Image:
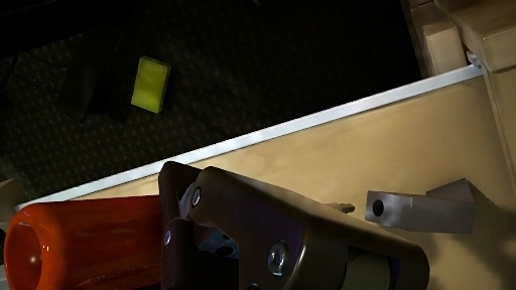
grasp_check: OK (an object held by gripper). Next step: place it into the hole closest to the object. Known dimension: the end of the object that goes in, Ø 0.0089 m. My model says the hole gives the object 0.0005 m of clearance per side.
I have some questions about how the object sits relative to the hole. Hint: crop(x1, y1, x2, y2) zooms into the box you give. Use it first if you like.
crop(300, 170, 410, 280)
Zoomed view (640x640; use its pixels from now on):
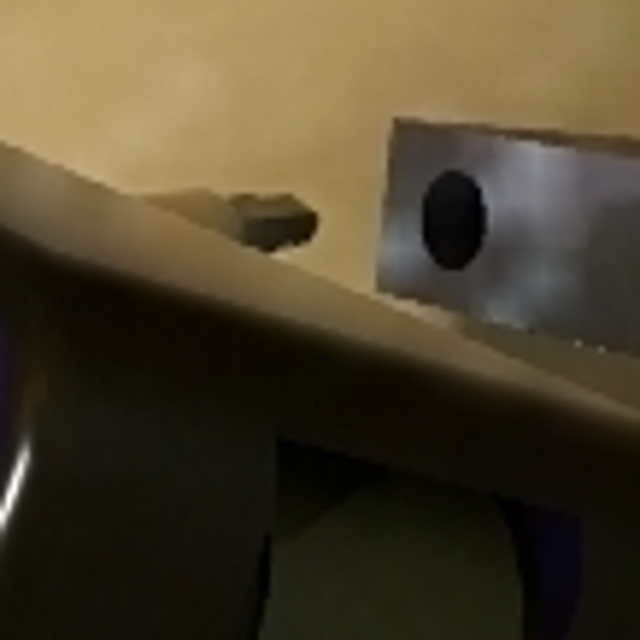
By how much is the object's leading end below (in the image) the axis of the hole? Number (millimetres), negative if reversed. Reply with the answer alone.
1
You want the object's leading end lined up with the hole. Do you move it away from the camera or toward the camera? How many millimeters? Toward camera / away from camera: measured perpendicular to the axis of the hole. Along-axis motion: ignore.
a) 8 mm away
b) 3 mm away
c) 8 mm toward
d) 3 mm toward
c
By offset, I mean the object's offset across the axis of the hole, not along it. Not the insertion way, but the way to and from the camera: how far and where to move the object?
8 mm closer to the camera
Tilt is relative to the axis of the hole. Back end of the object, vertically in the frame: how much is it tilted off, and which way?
6°, down
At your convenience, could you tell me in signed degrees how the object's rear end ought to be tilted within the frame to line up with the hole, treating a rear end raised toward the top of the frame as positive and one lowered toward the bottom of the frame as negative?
+6°
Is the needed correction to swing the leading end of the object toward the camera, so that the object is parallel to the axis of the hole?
yes
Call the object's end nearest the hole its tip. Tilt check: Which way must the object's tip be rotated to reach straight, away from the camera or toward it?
The tip must be rotated 26° toward the camera.
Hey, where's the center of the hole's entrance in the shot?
(452, 220)
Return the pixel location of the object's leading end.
(311, 219)
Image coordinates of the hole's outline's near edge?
(486, 222)
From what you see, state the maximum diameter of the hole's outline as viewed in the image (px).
101 px
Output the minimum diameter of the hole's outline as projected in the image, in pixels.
65 px
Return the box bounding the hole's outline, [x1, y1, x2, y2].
[420, 170, 486, 270]
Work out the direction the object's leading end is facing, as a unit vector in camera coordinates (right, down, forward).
[0.62, 0.03, 0.78]
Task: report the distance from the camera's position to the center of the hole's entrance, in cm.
28.9 cm
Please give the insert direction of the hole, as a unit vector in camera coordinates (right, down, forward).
[0.90, 0.11, 0.42]
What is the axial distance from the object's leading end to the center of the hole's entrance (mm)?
11 mm
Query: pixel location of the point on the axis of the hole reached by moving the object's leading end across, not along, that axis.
(359, 214)
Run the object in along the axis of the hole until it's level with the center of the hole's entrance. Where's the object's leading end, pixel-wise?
(403, 225)
